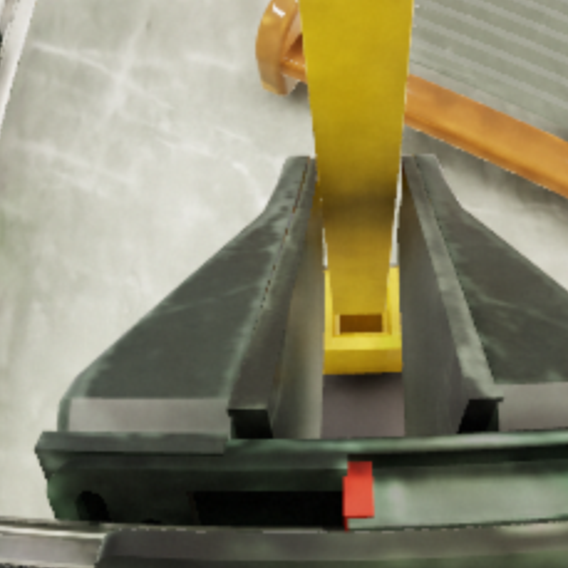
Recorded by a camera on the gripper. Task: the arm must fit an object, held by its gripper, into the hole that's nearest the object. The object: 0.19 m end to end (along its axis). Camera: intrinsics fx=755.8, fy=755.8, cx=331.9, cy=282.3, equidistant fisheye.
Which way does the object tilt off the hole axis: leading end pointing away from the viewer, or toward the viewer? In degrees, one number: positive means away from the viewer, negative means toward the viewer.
0

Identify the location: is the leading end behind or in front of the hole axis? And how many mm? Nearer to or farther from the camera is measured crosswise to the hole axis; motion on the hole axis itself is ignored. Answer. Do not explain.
in front, 2.9 mm

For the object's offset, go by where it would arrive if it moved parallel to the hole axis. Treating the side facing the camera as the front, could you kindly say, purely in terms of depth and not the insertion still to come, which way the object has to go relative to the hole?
Toward the back

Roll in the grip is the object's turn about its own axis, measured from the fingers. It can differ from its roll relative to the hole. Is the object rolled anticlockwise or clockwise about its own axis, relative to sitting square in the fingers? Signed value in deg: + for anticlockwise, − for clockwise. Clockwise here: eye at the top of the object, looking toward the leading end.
+1

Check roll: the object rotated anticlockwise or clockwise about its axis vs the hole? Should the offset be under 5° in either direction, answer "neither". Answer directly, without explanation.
neither

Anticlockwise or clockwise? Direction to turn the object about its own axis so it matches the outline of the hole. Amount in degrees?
0°

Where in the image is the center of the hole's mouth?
(361, 308)

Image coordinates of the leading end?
(358, 293)

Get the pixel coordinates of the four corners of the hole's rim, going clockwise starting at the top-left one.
(332, 282), (387, 281), (390, 334), (333, 335)

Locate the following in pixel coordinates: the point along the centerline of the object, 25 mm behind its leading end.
(358, 258)

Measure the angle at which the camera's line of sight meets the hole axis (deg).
18°

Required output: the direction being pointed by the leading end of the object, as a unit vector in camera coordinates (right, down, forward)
[0.03, 0.35, 0.94]

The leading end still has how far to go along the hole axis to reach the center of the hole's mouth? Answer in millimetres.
22.1 mm

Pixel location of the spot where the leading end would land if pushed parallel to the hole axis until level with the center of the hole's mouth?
(359, 317)
